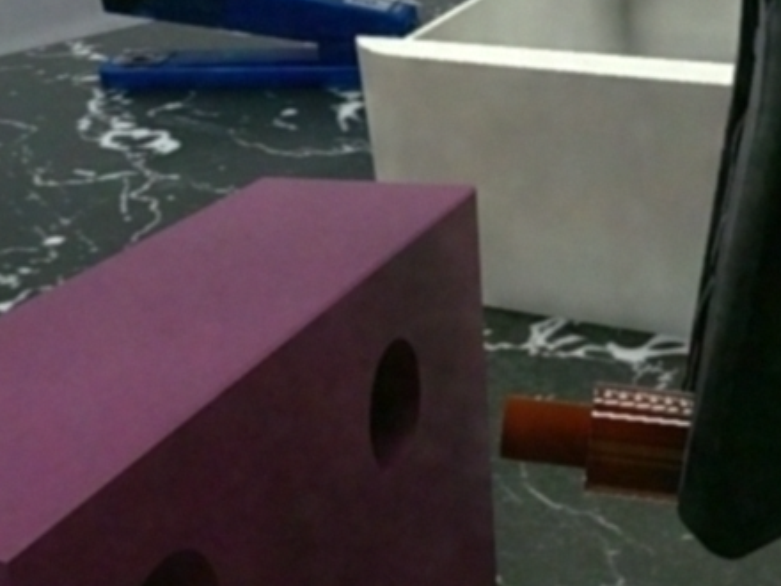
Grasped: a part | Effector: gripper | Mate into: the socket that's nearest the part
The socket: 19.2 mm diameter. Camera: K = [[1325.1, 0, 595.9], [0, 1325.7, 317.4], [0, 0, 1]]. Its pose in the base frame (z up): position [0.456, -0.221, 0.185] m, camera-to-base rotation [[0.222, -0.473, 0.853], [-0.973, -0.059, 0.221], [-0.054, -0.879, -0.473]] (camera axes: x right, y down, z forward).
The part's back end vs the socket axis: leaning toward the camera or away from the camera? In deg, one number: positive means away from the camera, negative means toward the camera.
13
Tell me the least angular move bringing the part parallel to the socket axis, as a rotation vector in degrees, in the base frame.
[-9, 0, -10]
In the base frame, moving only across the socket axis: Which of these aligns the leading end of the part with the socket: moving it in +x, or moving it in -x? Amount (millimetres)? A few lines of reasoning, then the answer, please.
Move down in the image ≈ -1.7 mm, along [-0.56, 0.00, -0.83]
Move away from the camera ≈ -3.1 mm, along [0.83, 0.00, -0.56]
x: -1.7 × -0.56 + -3.1 × 0.83 = -1.6 mm
=> -x, 1.6 mm
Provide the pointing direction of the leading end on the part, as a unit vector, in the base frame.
[-0.17, 0.97, 0.16]
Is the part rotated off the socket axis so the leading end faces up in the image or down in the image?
Up
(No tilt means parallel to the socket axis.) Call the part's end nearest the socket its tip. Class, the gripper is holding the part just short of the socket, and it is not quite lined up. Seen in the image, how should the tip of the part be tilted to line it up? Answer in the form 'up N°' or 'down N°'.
down 2°
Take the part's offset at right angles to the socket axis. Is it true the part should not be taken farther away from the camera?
Yes
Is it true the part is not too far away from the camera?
No
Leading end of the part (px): (504, 426)
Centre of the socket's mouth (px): (396, 405)
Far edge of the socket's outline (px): (419, 407)
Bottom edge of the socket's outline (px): (389, 474)
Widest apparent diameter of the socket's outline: 136 px
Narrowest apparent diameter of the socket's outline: 49 px
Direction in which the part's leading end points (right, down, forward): [-0.99, -0.12, 0.00]
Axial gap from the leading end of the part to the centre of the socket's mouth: 15.1 mm
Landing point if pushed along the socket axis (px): (402, 418)
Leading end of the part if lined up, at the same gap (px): (498, 413)
